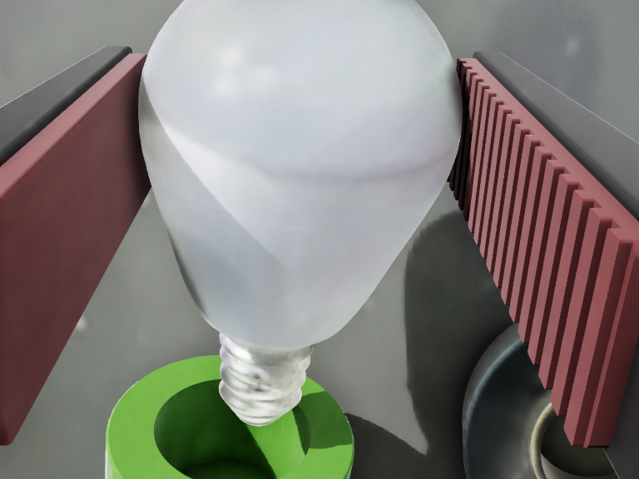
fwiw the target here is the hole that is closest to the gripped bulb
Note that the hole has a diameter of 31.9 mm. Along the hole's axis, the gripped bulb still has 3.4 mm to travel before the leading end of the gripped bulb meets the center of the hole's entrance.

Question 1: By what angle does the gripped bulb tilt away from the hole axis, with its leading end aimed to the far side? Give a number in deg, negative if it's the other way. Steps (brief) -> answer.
If it were straight, the gripped bulb would be seen about 49° from end-on
It's seen about 53° from end-on
Its back end leans 53 - 49 = 4° to the far side, so its leading end points to the near side
So: -4
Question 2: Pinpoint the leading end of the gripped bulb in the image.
[256, 418]
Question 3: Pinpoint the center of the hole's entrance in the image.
[234, 428]
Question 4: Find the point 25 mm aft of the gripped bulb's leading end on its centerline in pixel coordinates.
[271, 309]
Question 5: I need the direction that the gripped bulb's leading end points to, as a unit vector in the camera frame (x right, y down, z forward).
[-0.15, 0.92, 0.37]
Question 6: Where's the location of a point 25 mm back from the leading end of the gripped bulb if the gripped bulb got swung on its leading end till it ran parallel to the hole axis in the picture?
[271, 314]
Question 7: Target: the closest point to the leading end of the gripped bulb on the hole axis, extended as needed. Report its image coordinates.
[235, 415]
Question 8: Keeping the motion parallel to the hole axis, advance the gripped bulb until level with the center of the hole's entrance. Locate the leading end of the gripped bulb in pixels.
[254, 431]
